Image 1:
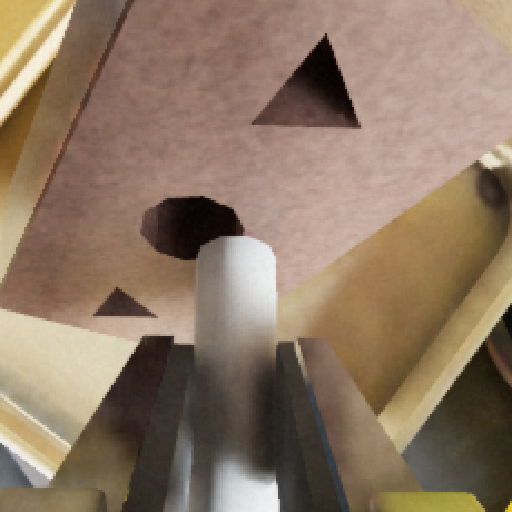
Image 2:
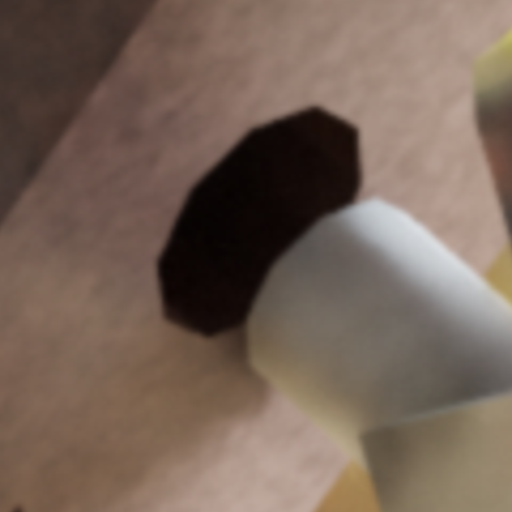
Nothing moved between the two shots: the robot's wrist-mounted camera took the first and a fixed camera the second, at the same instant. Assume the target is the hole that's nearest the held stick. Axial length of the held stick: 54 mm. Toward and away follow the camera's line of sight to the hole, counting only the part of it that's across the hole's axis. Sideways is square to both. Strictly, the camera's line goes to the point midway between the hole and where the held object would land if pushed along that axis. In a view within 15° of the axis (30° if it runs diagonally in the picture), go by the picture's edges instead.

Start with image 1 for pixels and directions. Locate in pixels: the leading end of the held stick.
(235, 259)
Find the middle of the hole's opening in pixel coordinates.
(192, 231)
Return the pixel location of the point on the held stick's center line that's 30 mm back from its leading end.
(233, 448)
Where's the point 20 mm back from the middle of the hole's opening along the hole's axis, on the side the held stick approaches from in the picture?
(189, 358)
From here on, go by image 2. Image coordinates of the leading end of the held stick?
(329, 289)
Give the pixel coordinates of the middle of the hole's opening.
(261, 223)
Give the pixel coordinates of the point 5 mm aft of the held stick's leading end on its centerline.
(385, 339)
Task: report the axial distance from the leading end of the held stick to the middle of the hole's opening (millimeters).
0.7 mm
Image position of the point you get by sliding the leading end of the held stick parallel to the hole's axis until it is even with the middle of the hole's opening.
(321, 282)
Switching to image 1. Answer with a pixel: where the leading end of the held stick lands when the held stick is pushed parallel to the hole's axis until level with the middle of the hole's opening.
(235, 255)
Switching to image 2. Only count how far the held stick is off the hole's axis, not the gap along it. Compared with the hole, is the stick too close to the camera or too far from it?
Too far
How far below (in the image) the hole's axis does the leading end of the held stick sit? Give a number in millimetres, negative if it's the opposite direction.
+0.4
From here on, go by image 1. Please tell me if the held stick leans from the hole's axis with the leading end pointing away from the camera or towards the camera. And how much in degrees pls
towards, 1.0°
